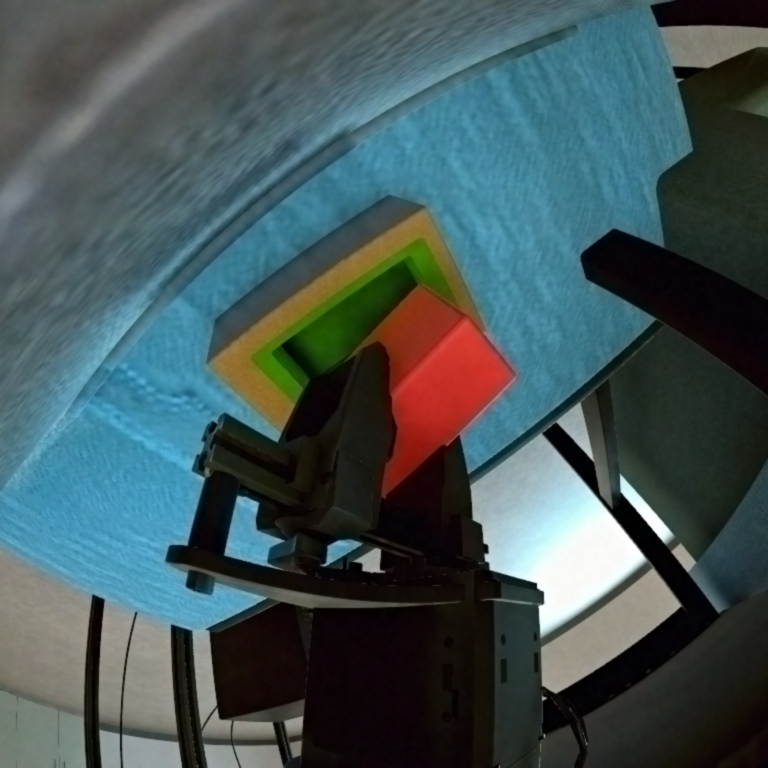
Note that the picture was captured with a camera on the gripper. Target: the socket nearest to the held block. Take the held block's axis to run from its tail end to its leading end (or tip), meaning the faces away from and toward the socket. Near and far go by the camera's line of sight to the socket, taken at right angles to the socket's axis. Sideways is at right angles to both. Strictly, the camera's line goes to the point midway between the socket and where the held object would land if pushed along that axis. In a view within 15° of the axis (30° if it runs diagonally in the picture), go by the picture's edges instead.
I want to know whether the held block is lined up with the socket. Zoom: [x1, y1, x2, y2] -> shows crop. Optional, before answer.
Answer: [240, 130, 590, 480]
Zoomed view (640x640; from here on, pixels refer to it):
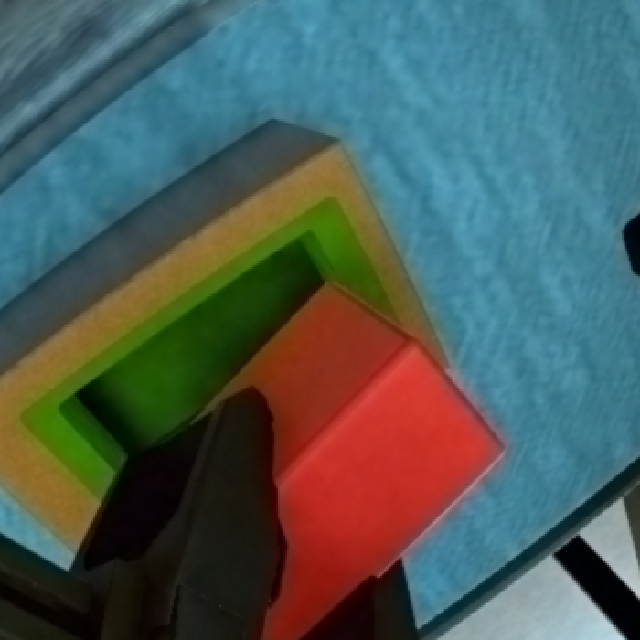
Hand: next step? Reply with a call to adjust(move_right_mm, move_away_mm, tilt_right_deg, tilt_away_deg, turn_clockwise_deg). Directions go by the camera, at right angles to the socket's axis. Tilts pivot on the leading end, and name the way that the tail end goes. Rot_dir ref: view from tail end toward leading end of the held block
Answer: adjust(0.1, -7.2, -2, 2, 12)
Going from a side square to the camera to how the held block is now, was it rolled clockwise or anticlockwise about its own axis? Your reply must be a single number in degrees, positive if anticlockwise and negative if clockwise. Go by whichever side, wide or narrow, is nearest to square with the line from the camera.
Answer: 14
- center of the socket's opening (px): [221, 372]
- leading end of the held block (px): [263, 446]
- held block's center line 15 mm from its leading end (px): [292, 489]
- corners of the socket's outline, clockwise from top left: [54, 407], [311, 227], [374, 342], [143, 501]
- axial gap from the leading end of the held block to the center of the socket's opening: 19 mm
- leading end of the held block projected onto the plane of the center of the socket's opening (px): [236, 398]
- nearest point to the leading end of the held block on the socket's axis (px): [247, 418]
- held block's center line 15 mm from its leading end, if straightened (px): [290, 493]
